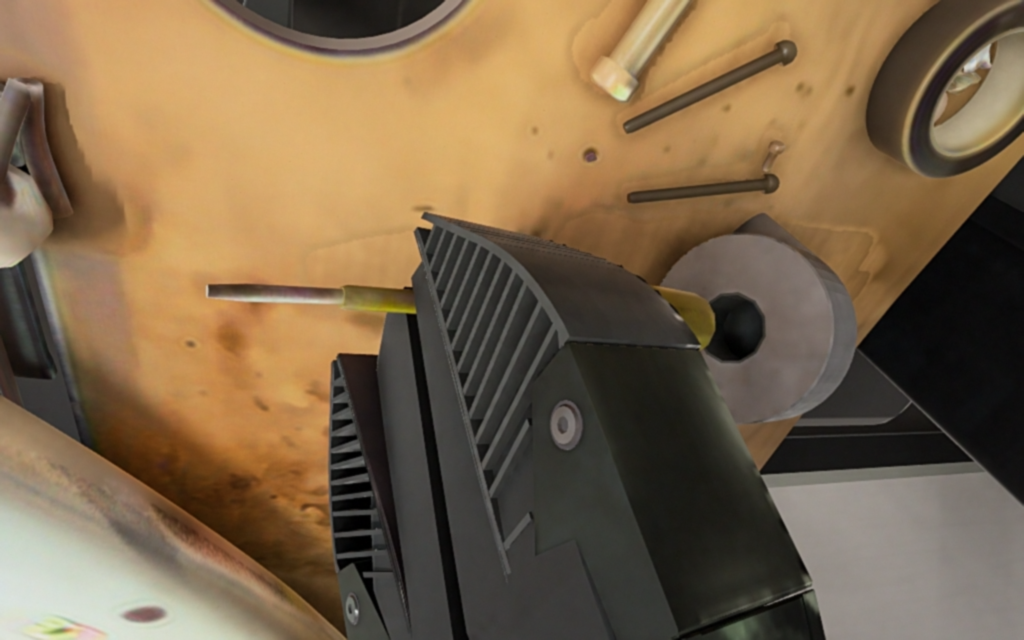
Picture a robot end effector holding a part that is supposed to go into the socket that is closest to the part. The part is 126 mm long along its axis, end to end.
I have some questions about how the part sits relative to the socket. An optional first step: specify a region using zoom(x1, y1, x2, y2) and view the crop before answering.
zoom(650, 250, 810, 410)
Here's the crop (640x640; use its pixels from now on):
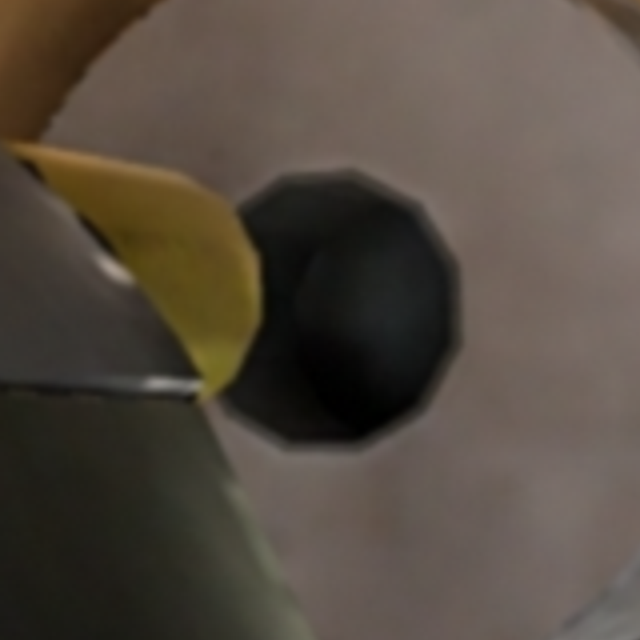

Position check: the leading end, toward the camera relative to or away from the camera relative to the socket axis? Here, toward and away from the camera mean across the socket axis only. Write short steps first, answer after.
Leading end at [163, 296], socket at [320, 311]
Gap along the axis ≈ 27.7 mm
Pushed straight in, it lands at [338, 317]
Its miss has a component of 18.9 px toward the camera
Scale that way ≈ 12.01 px/mm
Offset = 18.9 / 12.01 = 1.6 mm
Answer: Toward

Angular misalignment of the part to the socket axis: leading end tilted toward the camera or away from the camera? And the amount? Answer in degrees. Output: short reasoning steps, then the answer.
If it were straight, the part would be seen about 29° from end-on
It's seen about 36° from end-on
Its rear end leans 36 - 29 = 7° away from the camera, so its leading end points toward the camera
Answer: Toward, 7°

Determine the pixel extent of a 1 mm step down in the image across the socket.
12.5

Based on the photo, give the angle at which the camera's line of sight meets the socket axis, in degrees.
26°
